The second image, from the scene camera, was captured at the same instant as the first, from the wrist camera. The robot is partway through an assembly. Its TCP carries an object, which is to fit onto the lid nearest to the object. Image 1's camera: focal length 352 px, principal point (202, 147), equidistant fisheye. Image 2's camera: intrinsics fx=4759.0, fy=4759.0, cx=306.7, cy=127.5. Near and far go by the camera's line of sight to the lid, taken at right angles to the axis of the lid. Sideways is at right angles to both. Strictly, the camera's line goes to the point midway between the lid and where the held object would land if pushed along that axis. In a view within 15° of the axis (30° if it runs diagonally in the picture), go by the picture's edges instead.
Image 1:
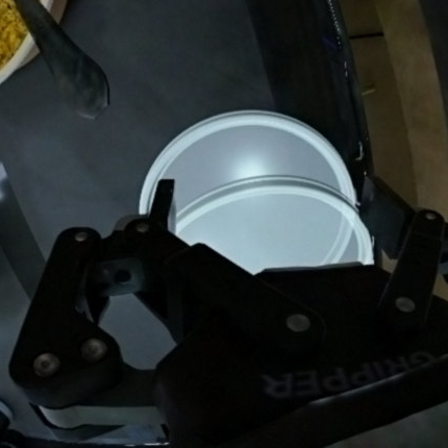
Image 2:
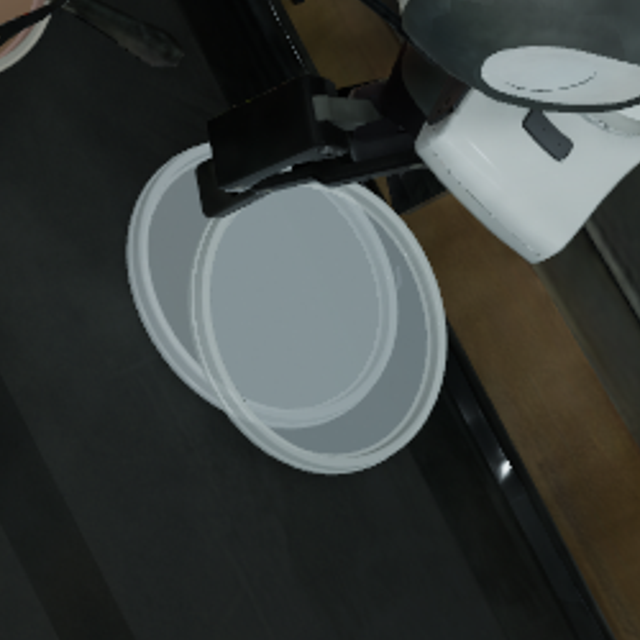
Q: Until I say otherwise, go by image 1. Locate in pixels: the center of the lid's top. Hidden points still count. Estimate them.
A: (250, 226)

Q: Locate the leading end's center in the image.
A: (262, 274)

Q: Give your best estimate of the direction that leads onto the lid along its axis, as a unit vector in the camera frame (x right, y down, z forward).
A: [0.03, -0.25, 0.97]

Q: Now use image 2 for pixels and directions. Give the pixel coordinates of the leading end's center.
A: (314, 321)

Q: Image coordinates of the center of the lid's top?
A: (271, 276)

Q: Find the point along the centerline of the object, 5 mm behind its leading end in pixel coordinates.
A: (322, 318)

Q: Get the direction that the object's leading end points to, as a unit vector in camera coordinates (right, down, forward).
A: [-0.59, 0.24, 0.77]

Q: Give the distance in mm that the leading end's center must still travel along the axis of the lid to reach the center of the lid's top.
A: 11.4 mm

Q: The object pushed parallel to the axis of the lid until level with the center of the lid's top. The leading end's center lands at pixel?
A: (299, 332)

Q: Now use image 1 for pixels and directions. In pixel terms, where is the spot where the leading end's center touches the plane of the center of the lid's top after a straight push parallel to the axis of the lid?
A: (260, 263)

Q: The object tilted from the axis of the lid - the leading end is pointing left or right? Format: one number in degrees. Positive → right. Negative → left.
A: -1

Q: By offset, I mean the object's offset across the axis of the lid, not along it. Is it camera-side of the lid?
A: No.

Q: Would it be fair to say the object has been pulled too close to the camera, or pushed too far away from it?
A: pushed

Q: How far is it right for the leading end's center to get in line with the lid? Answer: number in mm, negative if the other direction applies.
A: -1.1

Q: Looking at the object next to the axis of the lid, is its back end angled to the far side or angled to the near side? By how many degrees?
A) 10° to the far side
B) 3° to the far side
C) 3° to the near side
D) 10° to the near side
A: A
